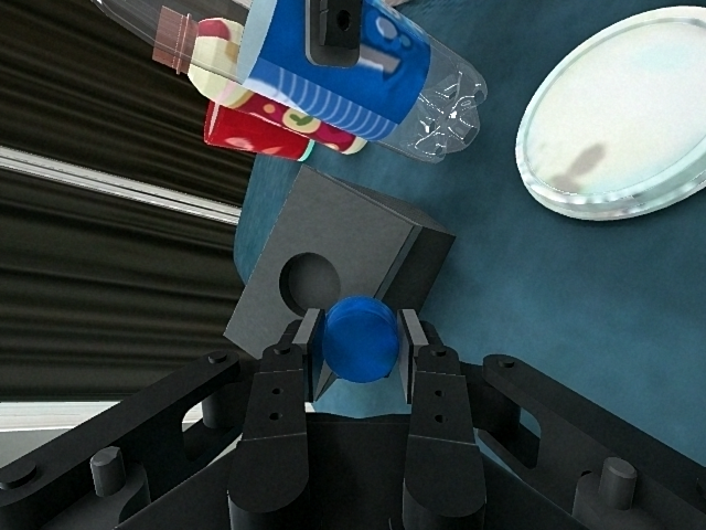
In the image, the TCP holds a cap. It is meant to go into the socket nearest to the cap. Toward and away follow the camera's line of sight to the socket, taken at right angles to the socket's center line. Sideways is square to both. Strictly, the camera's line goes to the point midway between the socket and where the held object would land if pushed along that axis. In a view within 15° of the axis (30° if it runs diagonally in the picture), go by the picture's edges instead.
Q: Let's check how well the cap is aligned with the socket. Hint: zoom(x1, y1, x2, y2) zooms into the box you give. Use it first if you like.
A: zoom(240, 140, 600, 500)
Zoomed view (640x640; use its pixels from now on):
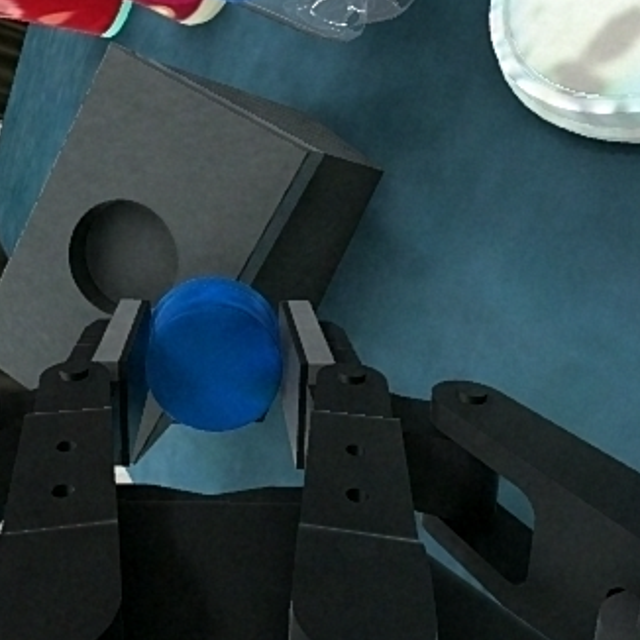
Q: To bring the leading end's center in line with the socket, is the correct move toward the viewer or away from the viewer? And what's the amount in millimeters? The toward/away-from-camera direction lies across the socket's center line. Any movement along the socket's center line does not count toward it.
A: Away, 21.4 mm
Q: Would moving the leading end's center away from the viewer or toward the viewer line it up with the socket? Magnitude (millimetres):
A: Away, 21.4 mm
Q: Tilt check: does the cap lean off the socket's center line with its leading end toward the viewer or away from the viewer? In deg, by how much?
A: Away, 9.3 deg
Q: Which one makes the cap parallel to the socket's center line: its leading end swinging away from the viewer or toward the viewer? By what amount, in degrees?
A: Toward, 9.3 deg
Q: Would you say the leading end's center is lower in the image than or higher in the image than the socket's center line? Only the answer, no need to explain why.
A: Lower
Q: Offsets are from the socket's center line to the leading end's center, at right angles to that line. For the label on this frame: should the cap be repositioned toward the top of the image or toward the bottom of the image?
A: Top
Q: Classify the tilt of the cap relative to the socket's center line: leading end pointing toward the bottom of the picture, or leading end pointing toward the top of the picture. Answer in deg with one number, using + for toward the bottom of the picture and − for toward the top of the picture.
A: -15.9
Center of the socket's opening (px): [121, 258]
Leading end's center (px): [214, 339]
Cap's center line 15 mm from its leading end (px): [214, 367]
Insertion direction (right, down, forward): [0.30, -0.08, 0.95]
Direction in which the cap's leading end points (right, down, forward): [0.02, -0.24, 0.97]
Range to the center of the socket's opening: 18.5 cm
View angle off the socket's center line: 25.6 deg
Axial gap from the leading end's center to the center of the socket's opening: 20.4 mm
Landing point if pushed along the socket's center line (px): [234, 320]
